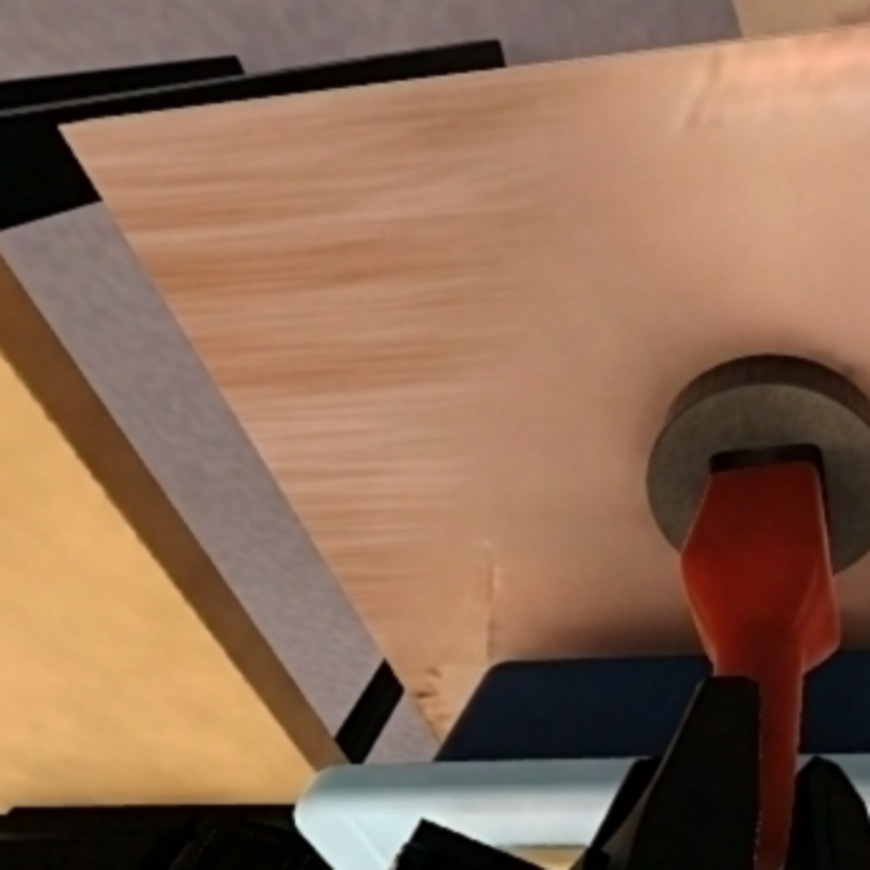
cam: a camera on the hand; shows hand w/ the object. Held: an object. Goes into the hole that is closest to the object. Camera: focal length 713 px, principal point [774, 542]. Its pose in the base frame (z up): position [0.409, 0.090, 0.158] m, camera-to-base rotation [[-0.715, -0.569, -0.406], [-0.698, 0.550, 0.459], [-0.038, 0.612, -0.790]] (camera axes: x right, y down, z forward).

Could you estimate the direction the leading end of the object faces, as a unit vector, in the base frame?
[-0.04, 0.05, -1.00]

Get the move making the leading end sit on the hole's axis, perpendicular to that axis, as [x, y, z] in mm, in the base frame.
[0.1, -0.2, 0.0]

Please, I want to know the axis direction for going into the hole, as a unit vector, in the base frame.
[0.00, 0.00, -1.00]

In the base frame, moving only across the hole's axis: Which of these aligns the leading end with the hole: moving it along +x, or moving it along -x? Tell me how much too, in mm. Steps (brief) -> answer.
Move right ≈ 0.1 mm, along [-0.76, -0.65, 0.00]
Move farther from the camera ≈ -0.2 mm, along [-0.65, 0.76, 0.00]
x: 0.1 × -0.76 + -0.2 × -0.65 = 0.1 mm
So: 0.1 mm +x

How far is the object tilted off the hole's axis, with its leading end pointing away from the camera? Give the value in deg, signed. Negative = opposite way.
4
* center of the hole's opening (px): [770, 497]
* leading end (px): [768, 514]
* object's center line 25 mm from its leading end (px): [764, 566]
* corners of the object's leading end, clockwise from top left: [702, 471], [816, 457], [830, 555], [725, 566]
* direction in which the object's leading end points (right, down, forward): [0.03, -0.56, 0.83]
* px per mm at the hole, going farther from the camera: 2.8
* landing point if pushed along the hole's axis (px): [770, 497]
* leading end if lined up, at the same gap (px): [768, 514]
